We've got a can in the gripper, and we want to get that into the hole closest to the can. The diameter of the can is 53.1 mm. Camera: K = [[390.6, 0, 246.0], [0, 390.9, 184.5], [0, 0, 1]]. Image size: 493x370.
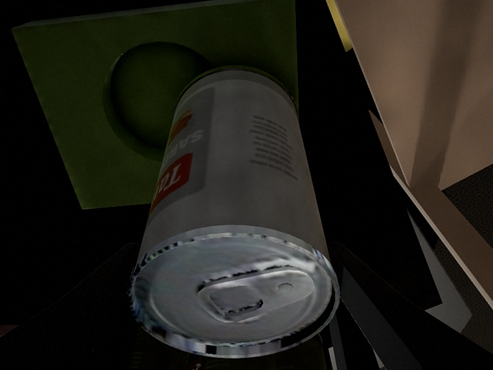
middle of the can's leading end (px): (236, 125)
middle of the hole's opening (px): (166, 107)
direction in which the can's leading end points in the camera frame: [-0.01, -0.64, 0.77]
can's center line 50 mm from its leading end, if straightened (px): (234, 187)
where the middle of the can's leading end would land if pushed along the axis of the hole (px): (236, 116)
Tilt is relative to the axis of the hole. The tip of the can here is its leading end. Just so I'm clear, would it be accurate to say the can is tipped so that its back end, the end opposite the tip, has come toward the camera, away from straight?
No
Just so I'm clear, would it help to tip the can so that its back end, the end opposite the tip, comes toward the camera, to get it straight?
Yes
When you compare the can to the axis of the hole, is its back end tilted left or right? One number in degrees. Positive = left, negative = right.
-2
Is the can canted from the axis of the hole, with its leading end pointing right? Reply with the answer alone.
no
